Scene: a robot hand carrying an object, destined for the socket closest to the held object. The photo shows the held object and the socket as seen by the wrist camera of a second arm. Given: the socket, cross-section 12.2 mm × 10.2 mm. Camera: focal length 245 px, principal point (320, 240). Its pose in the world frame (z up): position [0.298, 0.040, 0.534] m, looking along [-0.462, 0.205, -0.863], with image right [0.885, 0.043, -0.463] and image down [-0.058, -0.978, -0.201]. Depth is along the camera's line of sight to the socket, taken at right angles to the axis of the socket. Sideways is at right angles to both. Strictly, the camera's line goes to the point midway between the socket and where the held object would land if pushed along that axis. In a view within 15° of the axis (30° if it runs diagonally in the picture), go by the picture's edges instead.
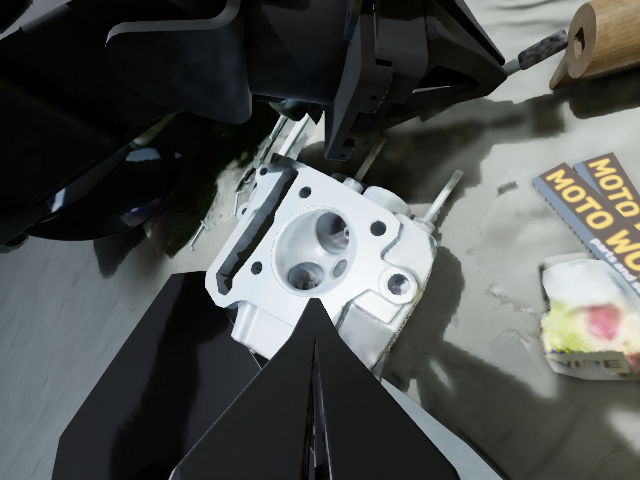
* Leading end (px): (567, 36)
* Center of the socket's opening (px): (579, 43)
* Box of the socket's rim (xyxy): [573, 26, 584, 58]
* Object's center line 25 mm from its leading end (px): (508, 69)
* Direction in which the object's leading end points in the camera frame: [0.64, -0.16, -0.75]
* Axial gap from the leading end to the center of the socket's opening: 0.0057 m
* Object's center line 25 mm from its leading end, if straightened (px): (507, 57)
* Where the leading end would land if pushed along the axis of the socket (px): (582, 31)
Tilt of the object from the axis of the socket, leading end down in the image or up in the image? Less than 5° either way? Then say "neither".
Up
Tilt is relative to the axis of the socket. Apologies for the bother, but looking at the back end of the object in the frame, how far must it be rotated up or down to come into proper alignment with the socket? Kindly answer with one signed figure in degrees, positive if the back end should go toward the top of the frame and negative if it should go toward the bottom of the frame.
+14°
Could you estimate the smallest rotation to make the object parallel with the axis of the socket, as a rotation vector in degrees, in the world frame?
[-1, 22, 0]
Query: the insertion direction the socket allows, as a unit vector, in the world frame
[1.00, 0.03, 0.00]
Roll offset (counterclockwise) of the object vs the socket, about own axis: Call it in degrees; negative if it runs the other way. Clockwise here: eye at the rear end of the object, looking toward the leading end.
-2
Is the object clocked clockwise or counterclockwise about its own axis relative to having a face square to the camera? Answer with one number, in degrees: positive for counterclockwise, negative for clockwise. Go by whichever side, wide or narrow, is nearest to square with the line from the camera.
25
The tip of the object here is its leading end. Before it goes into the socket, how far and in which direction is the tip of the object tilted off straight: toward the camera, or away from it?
17° toward the camera
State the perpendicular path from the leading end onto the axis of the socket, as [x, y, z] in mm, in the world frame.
[0.1, -2.2, -4.8]
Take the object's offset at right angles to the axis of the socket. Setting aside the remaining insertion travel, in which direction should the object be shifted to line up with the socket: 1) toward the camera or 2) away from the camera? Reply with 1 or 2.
2
